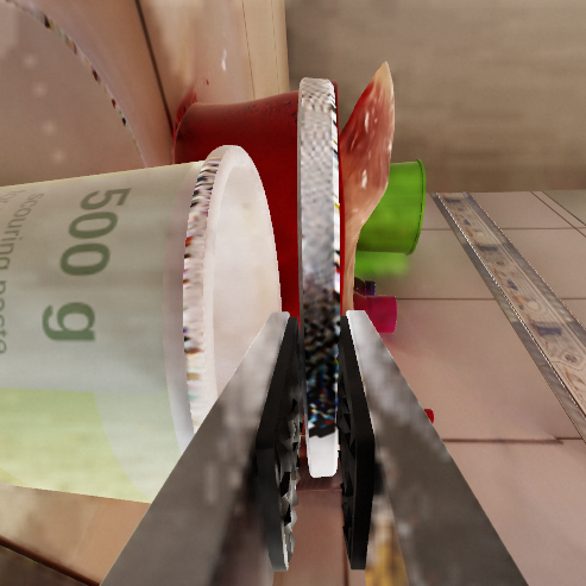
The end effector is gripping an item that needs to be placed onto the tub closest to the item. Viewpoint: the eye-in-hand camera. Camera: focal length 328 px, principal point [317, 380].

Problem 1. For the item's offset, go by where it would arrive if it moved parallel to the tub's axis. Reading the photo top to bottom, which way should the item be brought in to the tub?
Toward the bottom

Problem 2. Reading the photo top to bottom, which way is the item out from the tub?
Toward the top
